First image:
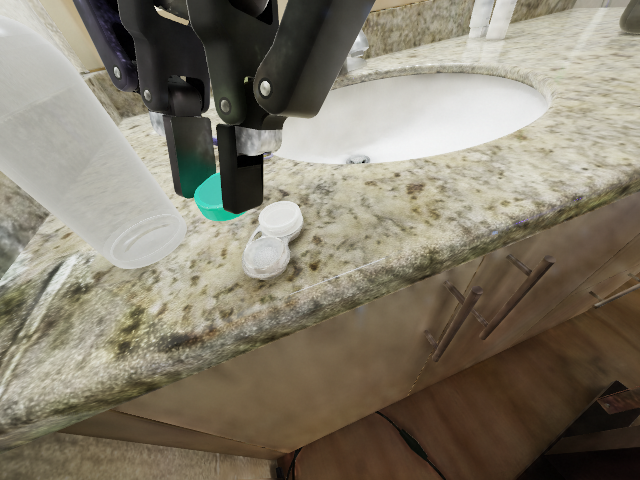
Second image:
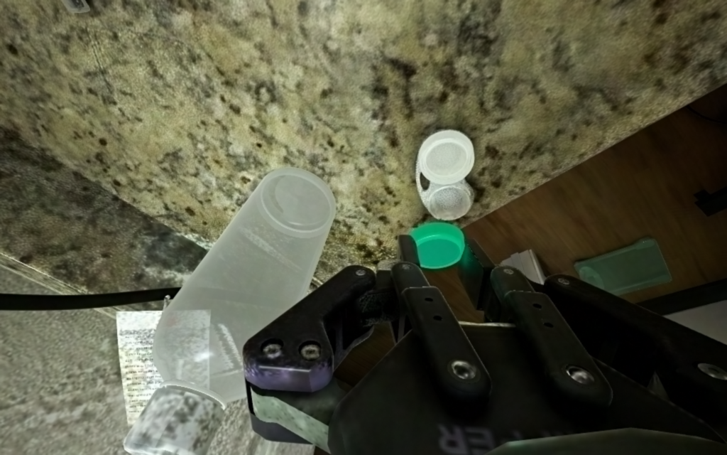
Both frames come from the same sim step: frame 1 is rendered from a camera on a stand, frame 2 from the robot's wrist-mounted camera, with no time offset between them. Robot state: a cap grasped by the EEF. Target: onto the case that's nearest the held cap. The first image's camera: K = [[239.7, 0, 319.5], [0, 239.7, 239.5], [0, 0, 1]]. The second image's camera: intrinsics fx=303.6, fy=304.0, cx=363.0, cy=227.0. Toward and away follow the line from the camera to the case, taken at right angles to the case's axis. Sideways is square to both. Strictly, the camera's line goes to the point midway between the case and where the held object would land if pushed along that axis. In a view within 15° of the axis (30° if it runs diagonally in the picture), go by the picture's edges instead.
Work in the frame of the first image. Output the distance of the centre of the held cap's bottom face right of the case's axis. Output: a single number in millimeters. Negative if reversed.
-4.9

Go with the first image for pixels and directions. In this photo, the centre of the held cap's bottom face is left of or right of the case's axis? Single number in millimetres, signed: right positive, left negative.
-4.9

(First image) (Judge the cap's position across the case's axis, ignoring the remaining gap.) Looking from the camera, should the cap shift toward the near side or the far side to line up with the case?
Near side

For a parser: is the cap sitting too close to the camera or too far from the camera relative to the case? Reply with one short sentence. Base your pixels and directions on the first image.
It is too far from the camera.

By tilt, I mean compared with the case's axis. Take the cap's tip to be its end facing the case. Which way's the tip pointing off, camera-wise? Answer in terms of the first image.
Away from the camera.

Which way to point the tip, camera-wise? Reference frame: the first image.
Toward the camera.
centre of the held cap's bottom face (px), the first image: (229, 199)
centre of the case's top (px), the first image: (263, 251)
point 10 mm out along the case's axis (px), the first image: (258, 240)
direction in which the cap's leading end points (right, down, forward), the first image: [0.10, 0.58, 0.81]
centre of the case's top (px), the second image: (449, 204)
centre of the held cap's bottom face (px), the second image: (434, 241)
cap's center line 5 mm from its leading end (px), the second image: (435, 248)
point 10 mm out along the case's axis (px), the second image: (450, 214)
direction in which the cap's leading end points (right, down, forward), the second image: [0.05, -0.75, 0.66]
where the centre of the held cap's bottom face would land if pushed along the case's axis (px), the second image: (432, 201)
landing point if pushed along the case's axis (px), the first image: (252, 245)

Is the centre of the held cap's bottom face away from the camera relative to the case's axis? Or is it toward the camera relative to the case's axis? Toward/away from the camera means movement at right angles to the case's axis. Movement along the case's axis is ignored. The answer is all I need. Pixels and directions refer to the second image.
toward

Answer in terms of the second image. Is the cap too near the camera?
Yes
